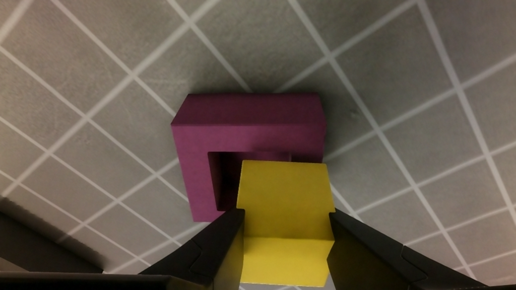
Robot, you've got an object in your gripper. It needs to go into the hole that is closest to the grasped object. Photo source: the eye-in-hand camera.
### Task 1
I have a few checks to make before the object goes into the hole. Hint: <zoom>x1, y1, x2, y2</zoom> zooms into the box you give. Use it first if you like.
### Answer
<zoom>110, 30, 370, 290</zoom>
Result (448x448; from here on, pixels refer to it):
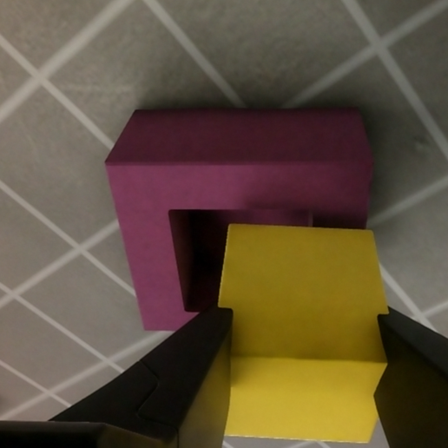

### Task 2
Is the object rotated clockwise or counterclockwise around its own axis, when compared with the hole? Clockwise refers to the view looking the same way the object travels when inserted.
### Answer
Clockwise

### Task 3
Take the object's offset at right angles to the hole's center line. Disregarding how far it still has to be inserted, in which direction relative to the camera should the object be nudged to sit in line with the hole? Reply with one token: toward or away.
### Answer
away

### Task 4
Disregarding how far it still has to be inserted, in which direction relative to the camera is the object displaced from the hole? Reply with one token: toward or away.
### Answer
toward

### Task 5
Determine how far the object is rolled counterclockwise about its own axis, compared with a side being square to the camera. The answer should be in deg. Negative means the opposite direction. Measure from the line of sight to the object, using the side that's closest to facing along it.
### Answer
-5.0

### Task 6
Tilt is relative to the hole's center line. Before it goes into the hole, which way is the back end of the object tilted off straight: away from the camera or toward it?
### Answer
The back end is tilted 5.8° away from the camera.

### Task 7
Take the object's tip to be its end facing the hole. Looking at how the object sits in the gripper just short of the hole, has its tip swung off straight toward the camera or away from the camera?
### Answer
Its tip has swung 5.8° toward the camera.
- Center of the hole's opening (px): [244, 265]
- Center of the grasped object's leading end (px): [296, 274]
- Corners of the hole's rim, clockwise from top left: [167, 209], [315, 209], [310, 314], [184, 312]
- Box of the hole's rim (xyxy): [167, 209, 315, 314]
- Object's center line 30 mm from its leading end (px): [298, 382]
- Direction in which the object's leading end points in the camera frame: [0.05, -0.65, 0.76]
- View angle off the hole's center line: 42.5 deg
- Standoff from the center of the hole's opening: 3.9 mm
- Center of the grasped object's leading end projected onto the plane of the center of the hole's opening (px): [296, 264]
